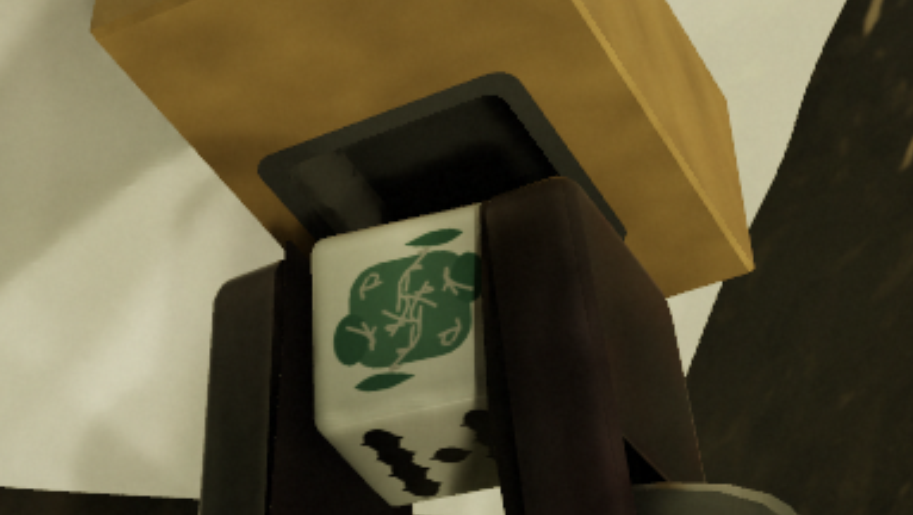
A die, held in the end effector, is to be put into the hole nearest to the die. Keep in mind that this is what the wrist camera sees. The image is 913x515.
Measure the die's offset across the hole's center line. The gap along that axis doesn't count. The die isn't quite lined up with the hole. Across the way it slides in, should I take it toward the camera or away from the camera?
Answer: away

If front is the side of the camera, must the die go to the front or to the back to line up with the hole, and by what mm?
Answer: To the back, 2.1 mm.

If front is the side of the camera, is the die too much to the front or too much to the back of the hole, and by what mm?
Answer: Too much to the front, 2.1 mm.

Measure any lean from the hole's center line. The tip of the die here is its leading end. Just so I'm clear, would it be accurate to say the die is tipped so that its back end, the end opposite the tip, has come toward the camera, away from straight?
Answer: No

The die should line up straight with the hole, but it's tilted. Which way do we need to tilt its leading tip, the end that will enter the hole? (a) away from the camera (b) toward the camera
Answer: a

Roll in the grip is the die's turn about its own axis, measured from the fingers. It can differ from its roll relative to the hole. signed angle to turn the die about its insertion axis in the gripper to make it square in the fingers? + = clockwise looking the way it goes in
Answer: -9°

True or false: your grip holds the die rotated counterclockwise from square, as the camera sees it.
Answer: False

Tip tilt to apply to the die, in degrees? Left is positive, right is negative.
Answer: -3°

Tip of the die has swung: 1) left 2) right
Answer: 1

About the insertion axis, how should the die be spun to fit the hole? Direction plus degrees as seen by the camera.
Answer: CCW 9°

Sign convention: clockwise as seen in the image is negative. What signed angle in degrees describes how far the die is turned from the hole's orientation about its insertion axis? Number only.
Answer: -9

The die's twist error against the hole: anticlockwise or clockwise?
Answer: The twist error is clockwise.
